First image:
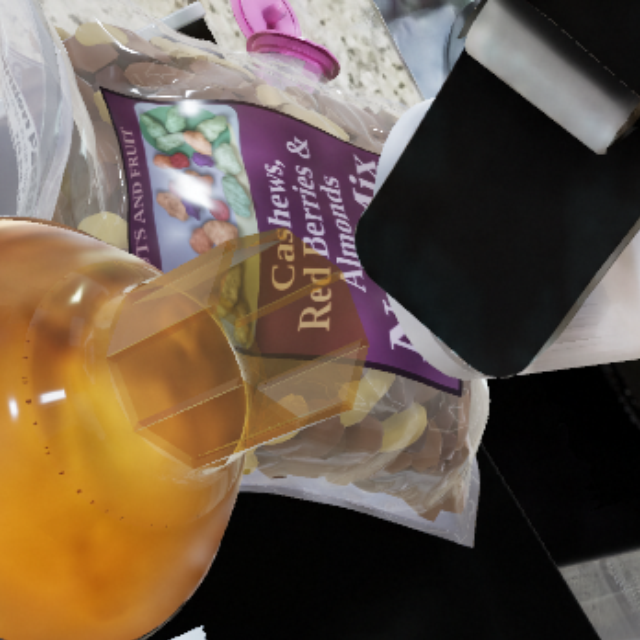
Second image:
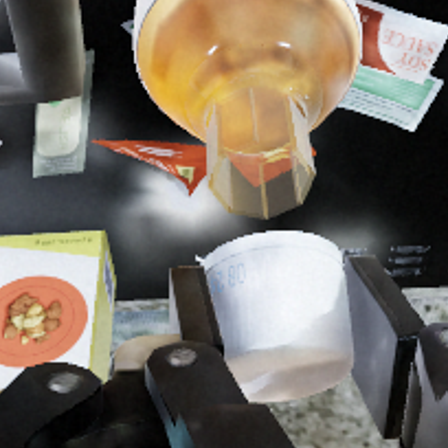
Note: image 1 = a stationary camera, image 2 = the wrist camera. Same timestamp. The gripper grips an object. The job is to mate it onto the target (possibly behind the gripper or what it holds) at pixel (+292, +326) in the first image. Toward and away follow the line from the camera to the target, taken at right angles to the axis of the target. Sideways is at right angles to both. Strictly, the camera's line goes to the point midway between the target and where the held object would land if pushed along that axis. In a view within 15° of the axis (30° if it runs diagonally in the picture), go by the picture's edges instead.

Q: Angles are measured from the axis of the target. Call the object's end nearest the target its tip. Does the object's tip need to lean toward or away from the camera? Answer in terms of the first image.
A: It needs to lean away from the camera.
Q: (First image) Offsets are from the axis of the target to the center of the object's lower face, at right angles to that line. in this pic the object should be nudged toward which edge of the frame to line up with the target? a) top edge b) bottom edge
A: b
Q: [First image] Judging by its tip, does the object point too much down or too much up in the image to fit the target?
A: up
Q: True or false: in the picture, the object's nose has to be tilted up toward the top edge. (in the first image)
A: False
